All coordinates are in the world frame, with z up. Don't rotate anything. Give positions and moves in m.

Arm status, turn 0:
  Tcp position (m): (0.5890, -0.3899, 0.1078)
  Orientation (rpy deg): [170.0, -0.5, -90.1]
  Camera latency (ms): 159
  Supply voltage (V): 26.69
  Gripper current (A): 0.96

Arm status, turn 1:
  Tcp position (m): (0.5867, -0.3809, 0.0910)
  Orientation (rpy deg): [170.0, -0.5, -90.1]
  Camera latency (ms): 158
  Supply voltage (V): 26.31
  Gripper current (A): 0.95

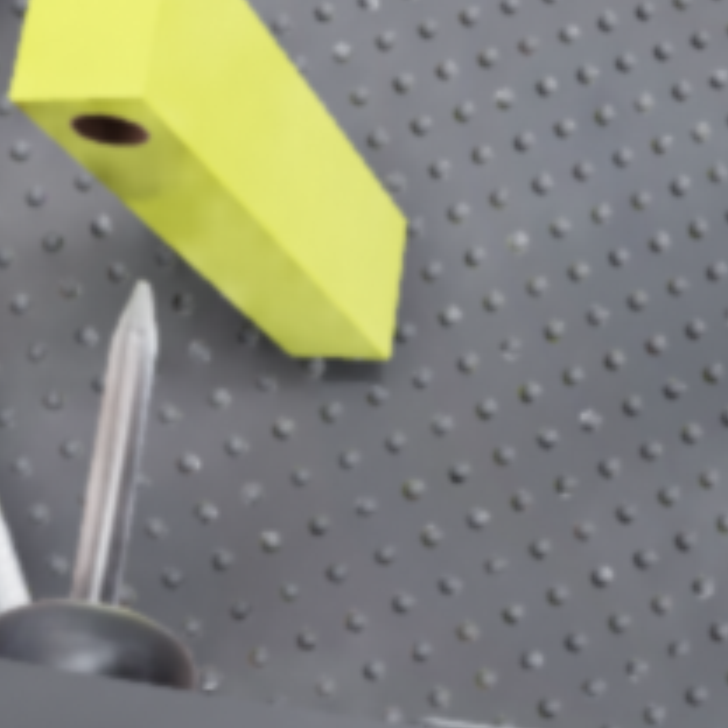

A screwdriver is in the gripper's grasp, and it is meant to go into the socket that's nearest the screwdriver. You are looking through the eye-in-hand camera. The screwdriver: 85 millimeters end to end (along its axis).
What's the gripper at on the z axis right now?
0.0910 m
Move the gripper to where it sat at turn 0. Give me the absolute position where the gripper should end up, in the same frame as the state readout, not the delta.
(0.5890, -0.3899, 0.1078)
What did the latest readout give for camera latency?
158 ms
